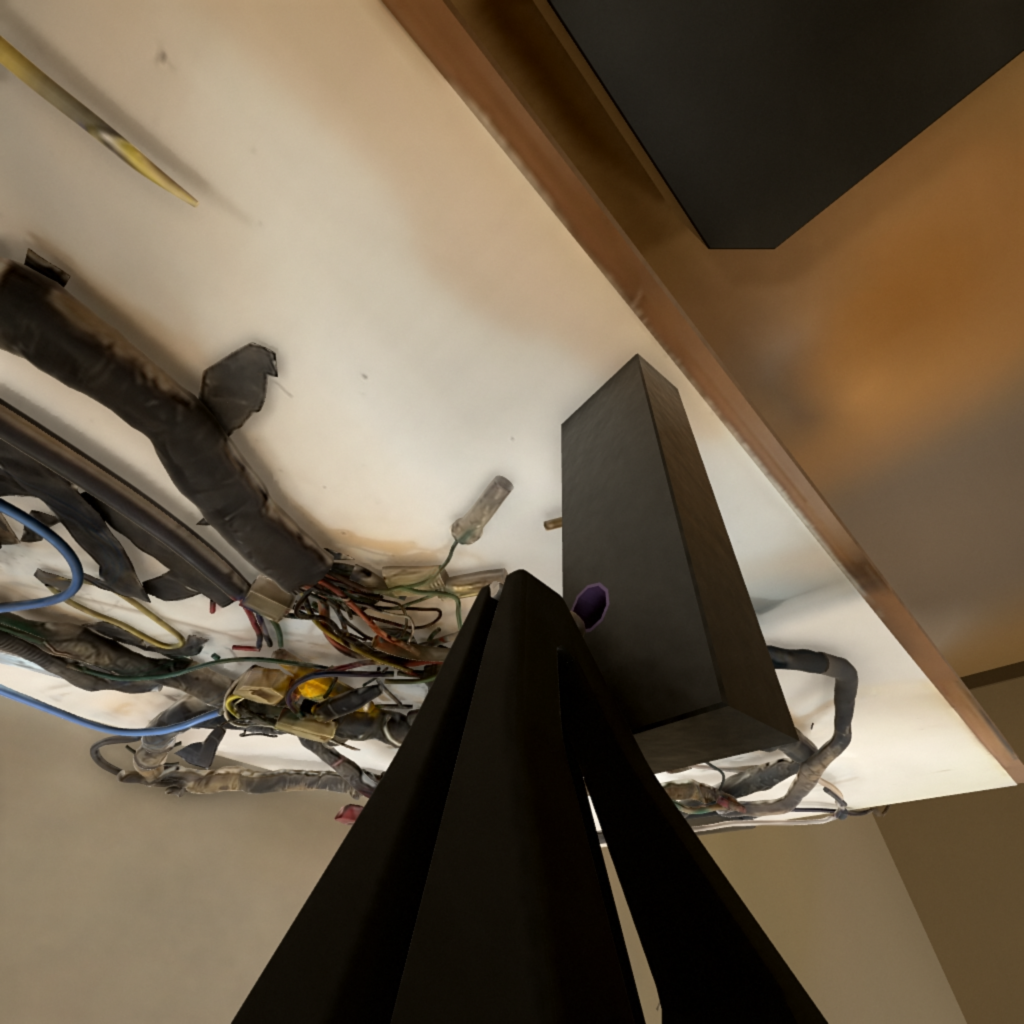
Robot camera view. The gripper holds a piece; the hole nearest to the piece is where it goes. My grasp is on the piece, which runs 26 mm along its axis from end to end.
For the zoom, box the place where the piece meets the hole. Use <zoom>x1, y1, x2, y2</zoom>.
<zoom>440, 560, 620, 740</zoom>
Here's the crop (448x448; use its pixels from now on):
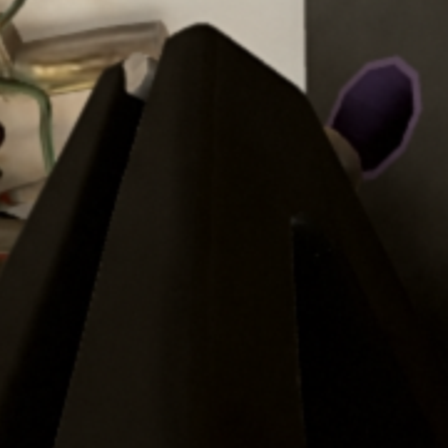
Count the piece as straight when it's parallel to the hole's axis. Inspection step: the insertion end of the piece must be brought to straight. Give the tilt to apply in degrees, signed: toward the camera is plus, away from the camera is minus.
12.4°
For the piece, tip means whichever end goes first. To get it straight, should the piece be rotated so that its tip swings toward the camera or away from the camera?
Toward the camera
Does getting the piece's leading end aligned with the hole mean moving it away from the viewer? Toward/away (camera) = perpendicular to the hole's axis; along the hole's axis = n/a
yes
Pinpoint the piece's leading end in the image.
(344, 178)
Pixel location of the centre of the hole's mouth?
(371, 118)
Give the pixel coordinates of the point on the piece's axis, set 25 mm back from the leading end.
(142, 81)
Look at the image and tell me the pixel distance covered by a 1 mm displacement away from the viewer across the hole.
6.9
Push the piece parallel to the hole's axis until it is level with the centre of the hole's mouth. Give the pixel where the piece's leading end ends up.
(366, 189)
